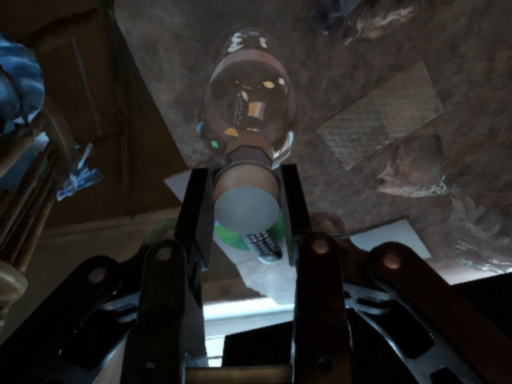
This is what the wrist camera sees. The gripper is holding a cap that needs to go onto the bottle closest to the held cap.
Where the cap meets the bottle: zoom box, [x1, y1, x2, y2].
[190, 120, 320, 250]
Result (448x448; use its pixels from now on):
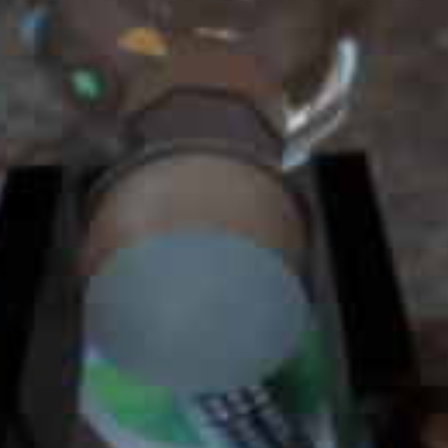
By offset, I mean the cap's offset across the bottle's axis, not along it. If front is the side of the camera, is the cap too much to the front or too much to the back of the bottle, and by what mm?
Too much to the back, 3 mm.
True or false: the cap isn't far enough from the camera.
False
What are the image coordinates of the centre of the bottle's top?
(200, 158)
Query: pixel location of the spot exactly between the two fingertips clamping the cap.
(197, 214)
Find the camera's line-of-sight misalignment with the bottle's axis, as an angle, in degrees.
35 degrees
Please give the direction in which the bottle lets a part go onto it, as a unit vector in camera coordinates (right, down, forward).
[-0.01, -0.65, 0.76]
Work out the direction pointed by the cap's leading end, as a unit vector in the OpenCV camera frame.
[0.00, -0.63, 0.78]
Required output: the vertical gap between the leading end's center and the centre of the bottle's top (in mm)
13 mm
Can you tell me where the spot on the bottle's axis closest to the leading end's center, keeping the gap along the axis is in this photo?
(198, 217)
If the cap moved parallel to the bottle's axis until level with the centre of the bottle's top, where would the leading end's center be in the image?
(200, 177)
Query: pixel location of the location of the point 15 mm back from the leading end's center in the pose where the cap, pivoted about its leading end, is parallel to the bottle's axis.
(196, 317)
